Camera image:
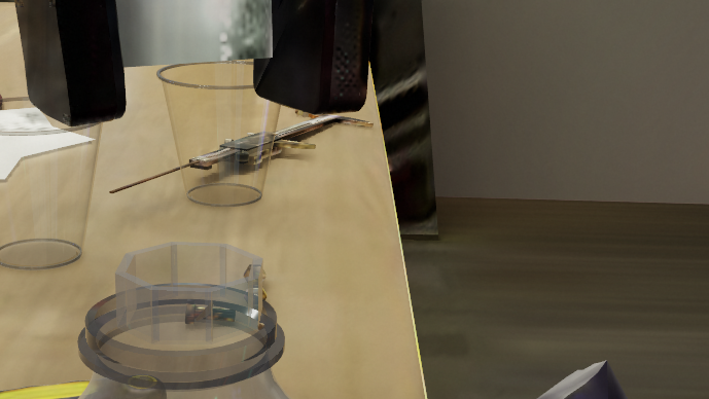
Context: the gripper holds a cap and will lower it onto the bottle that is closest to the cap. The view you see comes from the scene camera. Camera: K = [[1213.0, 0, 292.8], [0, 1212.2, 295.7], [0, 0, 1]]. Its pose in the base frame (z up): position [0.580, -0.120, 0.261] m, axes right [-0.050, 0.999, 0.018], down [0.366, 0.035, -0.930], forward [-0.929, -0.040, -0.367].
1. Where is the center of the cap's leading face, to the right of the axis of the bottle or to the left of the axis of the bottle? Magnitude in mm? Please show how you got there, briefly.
Bottom at (177, 63), bottle at (190, 265)
Gap along the axis ≈ 27.7 mm
Pushed straight on, it lands at (180, 256)
Its miss has a component of 9.3 px to the left
Scale that way ≈ 7.05 px/mm
Offset = 9.3 / 7.05 = 1.3 mm
Answer: Left, 1.3 mm

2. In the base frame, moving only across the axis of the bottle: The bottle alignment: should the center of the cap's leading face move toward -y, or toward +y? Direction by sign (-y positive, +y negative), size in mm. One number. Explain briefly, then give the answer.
Move to the right ≈ 1.3 mm, along [-0.14, 0.99, 0.00]
Move further from the camera ≈ -3.9 mm, along [-0.99, -0.14, 0.00]
y: 1.3 × 0.99 + -3.9 × -0.14 = 1.8 mm
Answer: -1.8

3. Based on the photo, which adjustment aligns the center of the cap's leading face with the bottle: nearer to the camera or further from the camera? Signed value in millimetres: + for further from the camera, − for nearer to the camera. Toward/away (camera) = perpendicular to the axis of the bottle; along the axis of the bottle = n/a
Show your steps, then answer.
Bottom at (177, 63), bottle at (190, 265)
Gap along the axis ≈ 27.7 mm
Pushed straight on, it lands at (180, 256)
Its miss has a component of 9.4 px further from the camera
Scale that way ≈ 2.39 px/mm
Offset = 9.4 / 2.39 = 3.9 mm
Answer: -3.9

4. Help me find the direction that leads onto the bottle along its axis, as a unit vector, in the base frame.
[0.00, 0.00, -1.00]

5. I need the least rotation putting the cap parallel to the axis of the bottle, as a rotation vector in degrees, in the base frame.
[-5, 10, 0]

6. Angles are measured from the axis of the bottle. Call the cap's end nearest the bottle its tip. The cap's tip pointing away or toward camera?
toward

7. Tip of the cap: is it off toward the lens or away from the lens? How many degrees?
Toward the lens, 11°

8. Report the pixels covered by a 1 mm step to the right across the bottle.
7.1

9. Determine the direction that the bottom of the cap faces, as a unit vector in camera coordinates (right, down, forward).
[0.06, 0.98, 0.20]

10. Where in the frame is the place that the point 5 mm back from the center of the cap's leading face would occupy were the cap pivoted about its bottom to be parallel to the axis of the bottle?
(176, 26)
